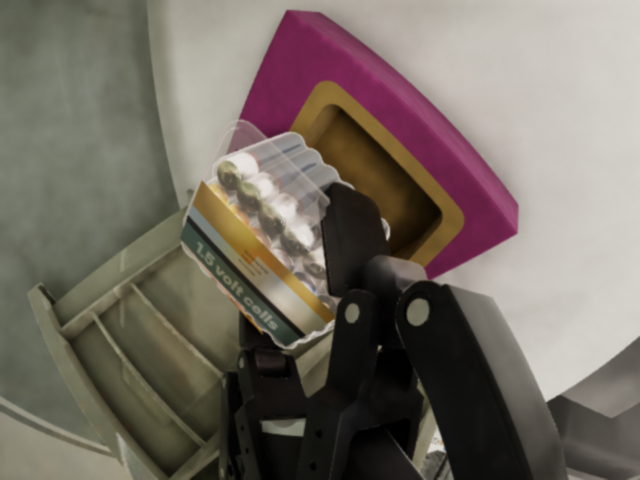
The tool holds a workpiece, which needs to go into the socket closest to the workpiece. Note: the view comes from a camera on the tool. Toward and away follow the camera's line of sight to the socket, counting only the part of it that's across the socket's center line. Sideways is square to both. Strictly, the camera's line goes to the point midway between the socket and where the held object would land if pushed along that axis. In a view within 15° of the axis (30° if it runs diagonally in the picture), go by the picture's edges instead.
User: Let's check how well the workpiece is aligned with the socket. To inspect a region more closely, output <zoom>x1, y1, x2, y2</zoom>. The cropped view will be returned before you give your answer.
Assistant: <zoom>180, 20, 520, 360</zoom>
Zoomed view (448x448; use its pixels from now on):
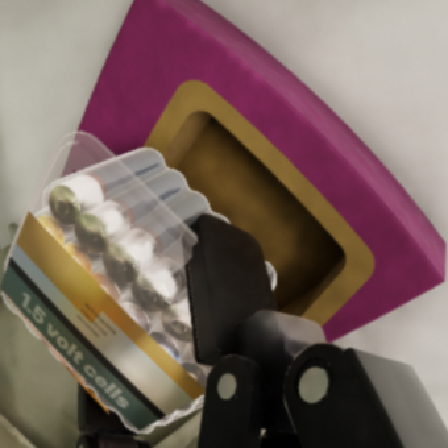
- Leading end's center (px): (172, 262)
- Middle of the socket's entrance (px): (228, 241)
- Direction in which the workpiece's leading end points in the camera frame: [0.43, -0.48, 0.76]
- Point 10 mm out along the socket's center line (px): (212, 255)
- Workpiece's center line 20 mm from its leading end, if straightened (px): (135, 294)
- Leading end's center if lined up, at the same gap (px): (211, 256)
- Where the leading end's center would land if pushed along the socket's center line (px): (190, 248)

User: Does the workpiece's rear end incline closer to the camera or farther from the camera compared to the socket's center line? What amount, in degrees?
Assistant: 11° closer

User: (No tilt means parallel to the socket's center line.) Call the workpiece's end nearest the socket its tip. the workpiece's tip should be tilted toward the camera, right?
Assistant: yes

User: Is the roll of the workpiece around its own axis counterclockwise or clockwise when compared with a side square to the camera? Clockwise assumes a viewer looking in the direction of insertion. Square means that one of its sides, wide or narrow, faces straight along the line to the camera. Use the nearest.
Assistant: Counterclockwise

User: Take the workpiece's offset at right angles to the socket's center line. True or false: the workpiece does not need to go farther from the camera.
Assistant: True

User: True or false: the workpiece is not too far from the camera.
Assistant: False

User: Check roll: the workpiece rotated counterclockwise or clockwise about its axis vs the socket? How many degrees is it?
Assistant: 1° clockwise
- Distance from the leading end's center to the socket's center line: 17.2 mm
